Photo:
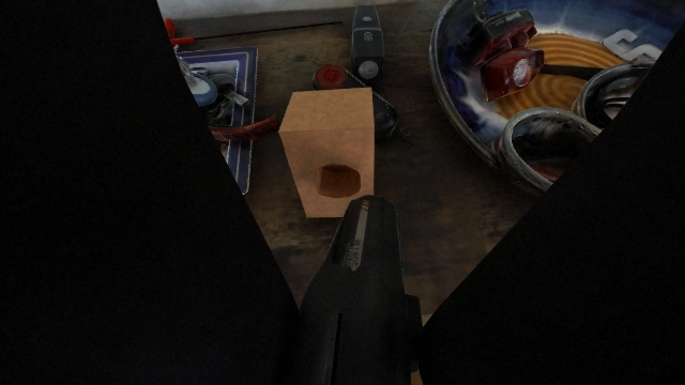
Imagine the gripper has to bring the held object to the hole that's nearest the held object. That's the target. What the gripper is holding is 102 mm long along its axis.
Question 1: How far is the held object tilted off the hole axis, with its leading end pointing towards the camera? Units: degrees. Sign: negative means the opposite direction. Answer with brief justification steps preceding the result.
If it were straight, the held object would be seen about 53° from end-on
It's seen about 33° from end-on
Its back end leans 53 - 33 = 20° closer to the camera, so its leading end points farther from the camera
Final answer: -20

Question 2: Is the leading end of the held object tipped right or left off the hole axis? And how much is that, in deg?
Right, 7°
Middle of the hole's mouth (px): (335, 182)
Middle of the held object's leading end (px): (371, 214)
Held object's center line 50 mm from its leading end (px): (363, 284)
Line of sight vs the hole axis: 46°
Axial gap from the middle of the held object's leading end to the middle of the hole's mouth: 24.6 mm
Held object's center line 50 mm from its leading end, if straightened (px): (374, 308)
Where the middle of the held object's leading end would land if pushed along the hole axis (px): (370, 183)
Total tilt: 22°
